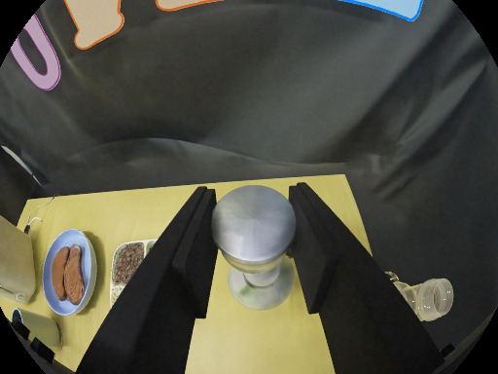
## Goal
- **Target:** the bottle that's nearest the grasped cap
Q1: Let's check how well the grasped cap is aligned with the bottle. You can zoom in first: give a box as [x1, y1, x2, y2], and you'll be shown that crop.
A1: [190, 180, 320, 310]
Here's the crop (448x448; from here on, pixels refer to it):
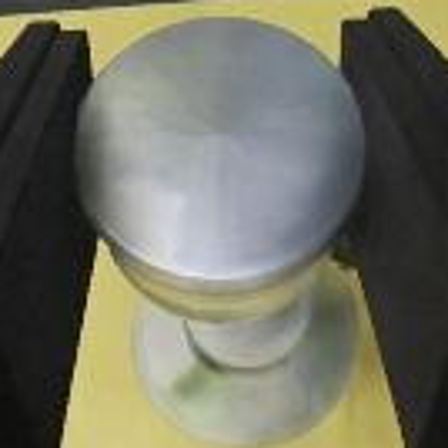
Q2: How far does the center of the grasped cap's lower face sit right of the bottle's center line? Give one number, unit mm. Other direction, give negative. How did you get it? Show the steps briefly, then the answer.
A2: Lower end at x=221, y=211, bottle at x=248, y=286
Gap along the axis ≈ 48.2 mm
Pushed straight on, it lands at x=228, y=296
Its miss has a component of 20.2 px left
Scale that way ≈ 5.22 px/mm
Offset = 20.2 / 5.22 = 3.9 mm
So: -3.9
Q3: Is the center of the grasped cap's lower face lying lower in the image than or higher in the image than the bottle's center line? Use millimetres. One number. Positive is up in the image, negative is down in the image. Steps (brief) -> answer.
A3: Lower end at x=221, y=211, bottle at x=248, y=286
Gap along the axis ≈ 48.2 mm
Pushed straight on, it lands at x=228, y=296
Its miss has a component of 9.3 px down in the image
Scale that way ≈ 4.99 px/mm
Offset = 9.3 / 4.99 = 1.9 mm
So: -1.9
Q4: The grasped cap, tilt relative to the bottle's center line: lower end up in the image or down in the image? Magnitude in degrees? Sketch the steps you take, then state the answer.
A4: Lower end at x=221, y=211
20 mm back along its center line: x=220, y=144
If it were straight, that would be at x=215, y=140
The difference has a component of 3.8 px down in the image
At about 9.3 px/mm, that's 3.8 / 9.3 = 0.4 mm
Its upper end leans asin(0.4 / 20) = 1° that way, so its lower end points up in the image
So: up, 1°
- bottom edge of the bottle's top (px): x=249, y=355
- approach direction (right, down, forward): [0.05, 0.59, 0.80]
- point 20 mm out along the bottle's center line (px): x=249, y=258
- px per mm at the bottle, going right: 5.2
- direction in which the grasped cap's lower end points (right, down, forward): [0.03, 0.58, 0.82]
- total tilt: 2°
